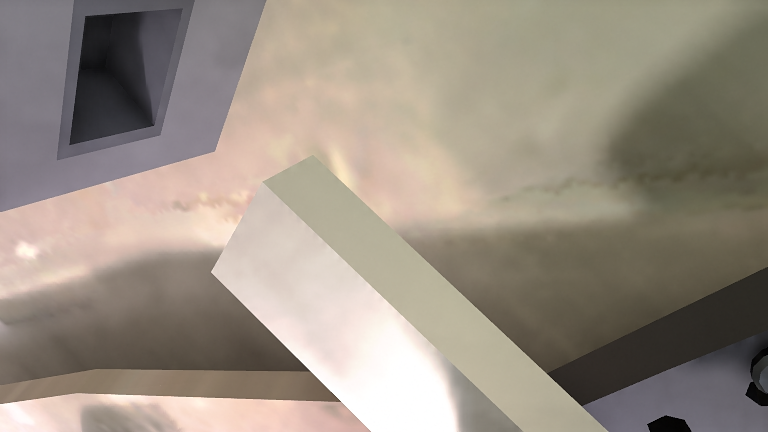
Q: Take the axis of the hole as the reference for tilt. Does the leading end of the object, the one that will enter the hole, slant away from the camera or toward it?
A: toward

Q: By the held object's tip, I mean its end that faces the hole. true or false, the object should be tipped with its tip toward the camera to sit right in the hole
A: false

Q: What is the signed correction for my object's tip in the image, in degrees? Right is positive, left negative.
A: 6°

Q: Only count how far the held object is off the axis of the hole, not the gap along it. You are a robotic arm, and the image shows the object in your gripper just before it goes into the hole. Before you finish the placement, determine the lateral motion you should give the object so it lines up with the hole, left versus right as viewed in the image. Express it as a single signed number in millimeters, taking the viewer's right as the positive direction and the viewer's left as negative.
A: -1.9 mm

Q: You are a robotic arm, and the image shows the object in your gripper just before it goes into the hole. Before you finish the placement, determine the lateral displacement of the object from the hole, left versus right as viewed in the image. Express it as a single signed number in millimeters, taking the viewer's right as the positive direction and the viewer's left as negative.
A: +1.9 mm

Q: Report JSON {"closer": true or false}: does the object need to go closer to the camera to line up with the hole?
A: {"closer": true}

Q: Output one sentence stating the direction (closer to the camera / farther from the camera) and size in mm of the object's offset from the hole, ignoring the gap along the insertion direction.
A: The object is 3.4 mm farther from the camera.
